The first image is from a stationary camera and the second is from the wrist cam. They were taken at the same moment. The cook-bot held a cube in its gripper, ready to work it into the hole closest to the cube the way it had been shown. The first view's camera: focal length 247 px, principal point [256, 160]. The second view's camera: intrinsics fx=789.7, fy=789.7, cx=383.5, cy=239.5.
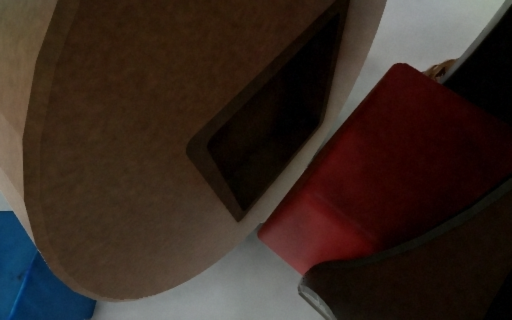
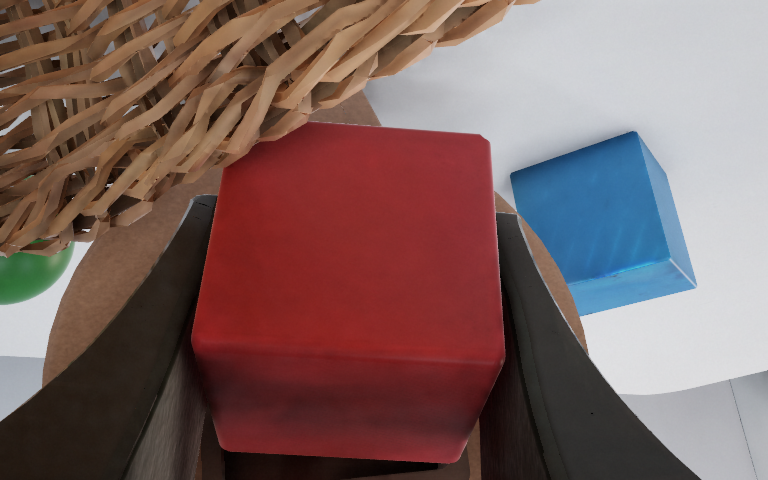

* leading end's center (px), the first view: [316, 158]
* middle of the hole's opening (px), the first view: [283, 130]
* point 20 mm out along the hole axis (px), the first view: [336, 162]
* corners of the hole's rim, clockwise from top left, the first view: [204, 143], [341, 8], [319, 124], [243, 212]
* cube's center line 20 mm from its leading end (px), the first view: [371, 200]
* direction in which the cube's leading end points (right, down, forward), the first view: [-0.77, -0.61, 0.15]
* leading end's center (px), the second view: [346, 352]
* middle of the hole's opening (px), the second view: [329, 365]
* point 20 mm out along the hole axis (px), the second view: [335, 345]
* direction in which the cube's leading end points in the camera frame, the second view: [-0.08, 0.57, 0.81]
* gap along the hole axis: 15 mm
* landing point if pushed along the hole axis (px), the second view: [341, 367]
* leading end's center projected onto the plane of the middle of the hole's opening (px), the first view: [278, 135]
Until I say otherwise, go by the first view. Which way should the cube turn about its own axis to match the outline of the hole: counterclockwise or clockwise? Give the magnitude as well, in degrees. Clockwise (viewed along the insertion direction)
9 degrees counterclockwise
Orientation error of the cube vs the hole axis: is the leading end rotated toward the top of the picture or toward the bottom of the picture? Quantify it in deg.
5 degrees up
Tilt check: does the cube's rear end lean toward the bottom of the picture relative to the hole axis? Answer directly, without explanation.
yes
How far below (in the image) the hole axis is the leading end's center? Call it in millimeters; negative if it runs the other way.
2
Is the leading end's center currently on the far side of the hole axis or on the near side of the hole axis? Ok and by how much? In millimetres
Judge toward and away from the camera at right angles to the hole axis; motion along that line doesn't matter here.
2 mm to the near side
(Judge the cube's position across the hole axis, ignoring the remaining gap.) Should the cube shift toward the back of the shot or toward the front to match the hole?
Toward the back
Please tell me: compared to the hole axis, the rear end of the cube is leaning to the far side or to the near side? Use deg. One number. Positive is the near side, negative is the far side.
-12
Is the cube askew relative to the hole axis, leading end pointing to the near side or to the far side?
near side
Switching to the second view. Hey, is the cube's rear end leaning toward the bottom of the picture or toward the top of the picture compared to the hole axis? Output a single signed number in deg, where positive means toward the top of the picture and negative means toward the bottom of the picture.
13
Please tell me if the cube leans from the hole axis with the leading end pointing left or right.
right
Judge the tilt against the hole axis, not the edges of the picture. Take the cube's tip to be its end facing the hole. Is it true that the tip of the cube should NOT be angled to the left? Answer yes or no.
no
